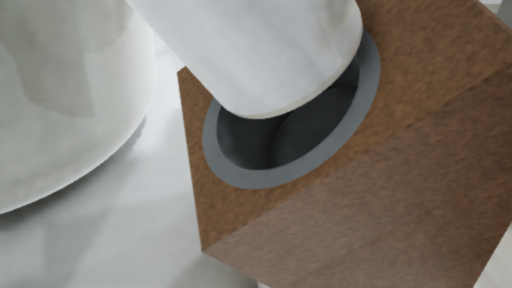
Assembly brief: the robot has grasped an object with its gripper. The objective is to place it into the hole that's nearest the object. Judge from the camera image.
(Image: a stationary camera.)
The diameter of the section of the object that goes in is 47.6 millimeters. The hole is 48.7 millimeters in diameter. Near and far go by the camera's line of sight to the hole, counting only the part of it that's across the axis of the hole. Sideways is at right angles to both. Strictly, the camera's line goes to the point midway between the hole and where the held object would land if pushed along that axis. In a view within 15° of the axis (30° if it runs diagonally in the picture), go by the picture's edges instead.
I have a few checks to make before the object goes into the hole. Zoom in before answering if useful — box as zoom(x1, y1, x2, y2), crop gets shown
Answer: zoom(140, 0, 410, 270)
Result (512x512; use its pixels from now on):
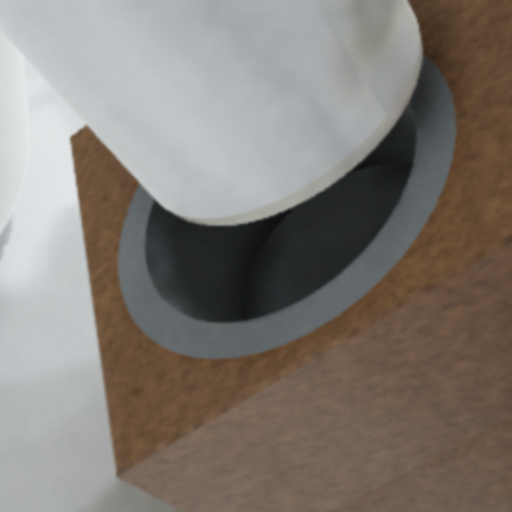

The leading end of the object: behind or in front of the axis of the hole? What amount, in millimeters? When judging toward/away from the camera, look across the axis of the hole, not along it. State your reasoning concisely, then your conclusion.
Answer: Leading end at (286, 117), hole at (268, 184)
Gap along the axis ≈ 3.0 mm
Pushed straight in, it lands at (295, 128)
Its miss has a component of 23.1 px away from the viewer
Scale that way ≈ 4.01 px/mm
Offset = 23.1 / 4.01 = 5.8 mm
Final answer: 5.8 mm behind

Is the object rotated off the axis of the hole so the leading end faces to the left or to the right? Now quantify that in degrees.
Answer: 4 degrees left

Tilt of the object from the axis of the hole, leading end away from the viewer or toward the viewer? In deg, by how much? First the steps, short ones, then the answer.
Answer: Leading end at (286, 117)
20 mm back along its center line: (217, 19)
If it were straight, that would be at (212, 30)
The difference has a component of 5.8 px away from the viewer
At about 3.59 px/mm, that's 5.8 / 3.59 = 1.6 mm
Its back end leans asin(1.6 / 20) = 5° that way, so its leading end points toward the viewer
Final answer: 5 degrees toward
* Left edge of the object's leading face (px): (171, 208)
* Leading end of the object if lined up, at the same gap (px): (258, 173)
